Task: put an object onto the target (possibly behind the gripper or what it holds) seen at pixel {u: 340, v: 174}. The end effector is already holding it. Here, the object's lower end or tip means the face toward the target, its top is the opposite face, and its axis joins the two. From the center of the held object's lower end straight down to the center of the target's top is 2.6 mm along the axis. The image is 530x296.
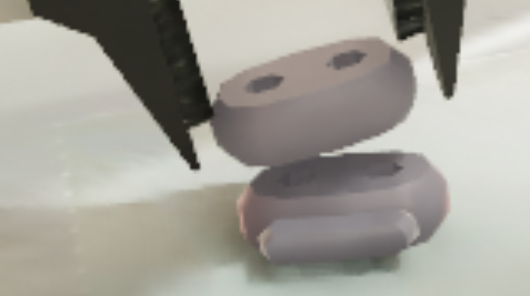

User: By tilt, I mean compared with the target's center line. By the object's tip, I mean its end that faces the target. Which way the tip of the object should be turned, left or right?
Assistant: It should be turned to the left.

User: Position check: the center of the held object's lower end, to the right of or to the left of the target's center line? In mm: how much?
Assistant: left, 1.2 mm

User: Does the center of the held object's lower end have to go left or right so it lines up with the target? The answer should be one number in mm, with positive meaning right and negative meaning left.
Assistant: 1.2

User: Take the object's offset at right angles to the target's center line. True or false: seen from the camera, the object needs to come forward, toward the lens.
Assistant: True

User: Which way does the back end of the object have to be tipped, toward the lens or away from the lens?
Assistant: Away from the lens

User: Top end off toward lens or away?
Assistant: toward
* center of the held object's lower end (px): (322, 131)
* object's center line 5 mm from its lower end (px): (310, 90)
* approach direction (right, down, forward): [0.10, 0.91, 0.40]
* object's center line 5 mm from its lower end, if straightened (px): (316, 88)
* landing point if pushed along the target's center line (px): (325, 154)
